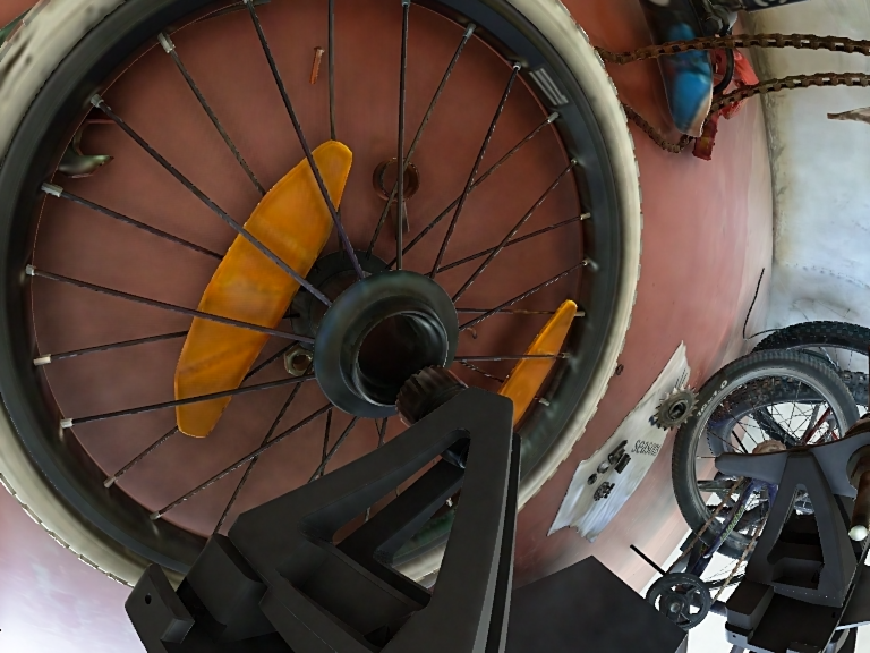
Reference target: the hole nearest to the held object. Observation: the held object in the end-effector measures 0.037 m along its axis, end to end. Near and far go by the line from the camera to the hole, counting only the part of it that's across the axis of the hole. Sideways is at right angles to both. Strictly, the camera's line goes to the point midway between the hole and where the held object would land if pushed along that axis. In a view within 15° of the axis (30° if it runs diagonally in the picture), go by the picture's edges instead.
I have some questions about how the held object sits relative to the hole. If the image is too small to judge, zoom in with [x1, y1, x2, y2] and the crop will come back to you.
[300, 230, 530, 460]
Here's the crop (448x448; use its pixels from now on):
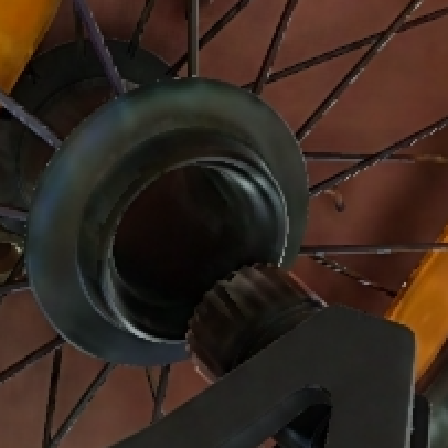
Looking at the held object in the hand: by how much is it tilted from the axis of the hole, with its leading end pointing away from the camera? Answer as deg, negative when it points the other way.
-11
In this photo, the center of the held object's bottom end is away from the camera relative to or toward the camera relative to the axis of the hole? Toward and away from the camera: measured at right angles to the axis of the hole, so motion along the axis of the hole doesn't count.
Away
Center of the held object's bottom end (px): (236, 314)
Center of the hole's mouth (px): (199, 252)
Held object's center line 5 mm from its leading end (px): (252, 330)
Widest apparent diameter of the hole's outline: 190 px
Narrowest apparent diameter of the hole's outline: 154 px
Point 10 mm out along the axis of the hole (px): (225, 276)
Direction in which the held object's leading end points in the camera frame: [-0.60, -0.45, 0.66]
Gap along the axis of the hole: 0.0081 m
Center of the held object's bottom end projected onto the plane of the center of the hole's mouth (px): (215, 293)
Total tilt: 11 deg
